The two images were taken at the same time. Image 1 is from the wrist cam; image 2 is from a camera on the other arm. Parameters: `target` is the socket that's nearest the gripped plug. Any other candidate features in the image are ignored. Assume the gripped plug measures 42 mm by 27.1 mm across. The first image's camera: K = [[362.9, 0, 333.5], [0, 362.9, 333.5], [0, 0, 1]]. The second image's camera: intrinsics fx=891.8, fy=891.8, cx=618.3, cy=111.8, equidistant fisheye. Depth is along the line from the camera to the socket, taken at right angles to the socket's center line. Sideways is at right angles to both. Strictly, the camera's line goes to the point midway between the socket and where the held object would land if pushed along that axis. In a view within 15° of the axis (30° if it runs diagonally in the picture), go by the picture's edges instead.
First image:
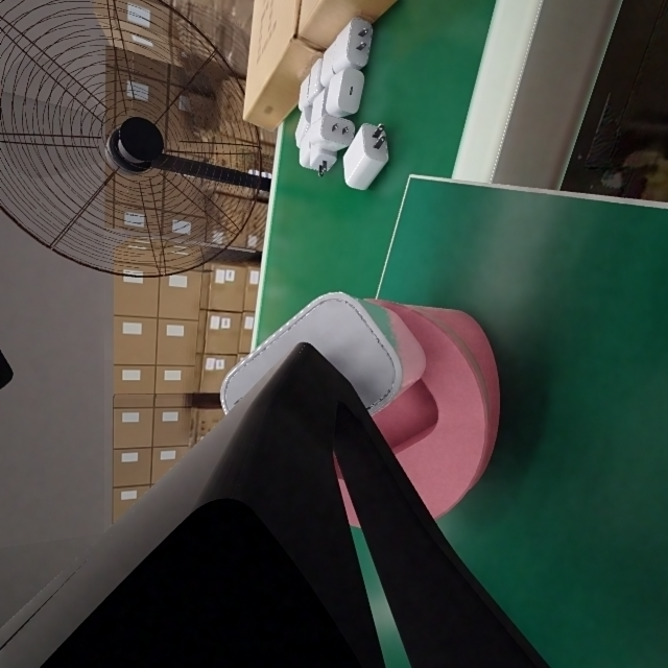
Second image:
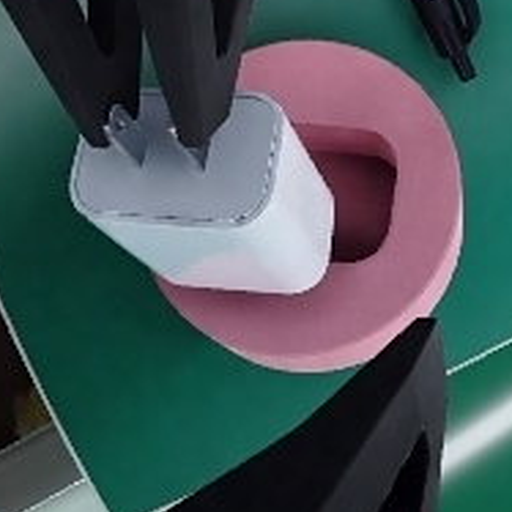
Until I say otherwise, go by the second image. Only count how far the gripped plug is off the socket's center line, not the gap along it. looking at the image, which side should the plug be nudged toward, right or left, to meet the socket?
right

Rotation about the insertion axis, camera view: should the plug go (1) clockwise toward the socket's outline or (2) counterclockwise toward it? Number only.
1

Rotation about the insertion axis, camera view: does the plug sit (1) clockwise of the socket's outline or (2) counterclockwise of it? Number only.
2

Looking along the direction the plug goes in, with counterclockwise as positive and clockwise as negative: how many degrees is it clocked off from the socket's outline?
2°

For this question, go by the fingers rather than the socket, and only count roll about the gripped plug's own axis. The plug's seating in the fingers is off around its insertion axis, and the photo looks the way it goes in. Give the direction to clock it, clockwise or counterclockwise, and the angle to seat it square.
clockwise, 3°

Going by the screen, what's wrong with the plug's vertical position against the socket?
It's low

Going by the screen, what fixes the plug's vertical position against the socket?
Bring it higher

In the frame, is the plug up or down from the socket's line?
It's down from the line in the frame.

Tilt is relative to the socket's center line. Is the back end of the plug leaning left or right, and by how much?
Left, 4°

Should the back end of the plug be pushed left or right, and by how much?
Right, 4°

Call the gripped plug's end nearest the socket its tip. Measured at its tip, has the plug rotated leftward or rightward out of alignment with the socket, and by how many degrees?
Rightward, 4°
